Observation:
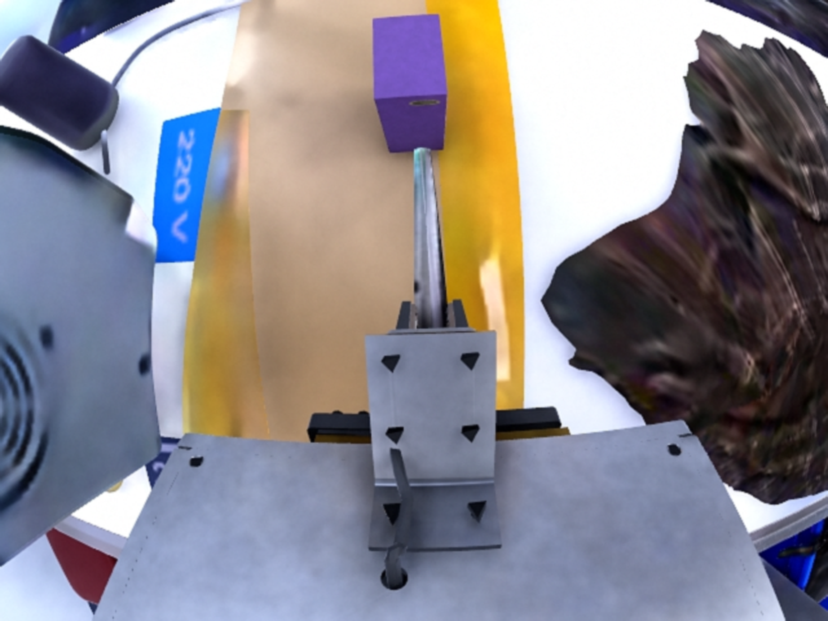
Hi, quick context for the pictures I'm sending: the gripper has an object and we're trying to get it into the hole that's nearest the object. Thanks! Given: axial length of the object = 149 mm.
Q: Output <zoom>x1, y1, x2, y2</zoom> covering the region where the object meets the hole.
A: <zoom>350, 70, 540, 260</zoom>
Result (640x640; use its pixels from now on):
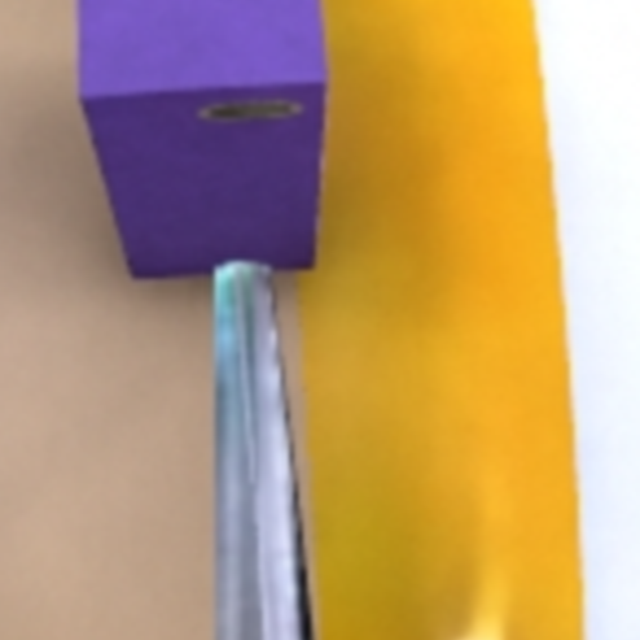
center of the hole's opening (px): [250, 110]
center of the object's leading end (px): [242, 262]
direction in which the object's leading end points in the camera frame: [-0.05, -0.99, -0.09]
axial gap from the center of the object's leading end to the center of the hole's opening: 25 mm
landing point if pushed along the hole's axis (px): [232, 112]
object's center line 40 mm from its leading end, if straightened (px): [258, 537]
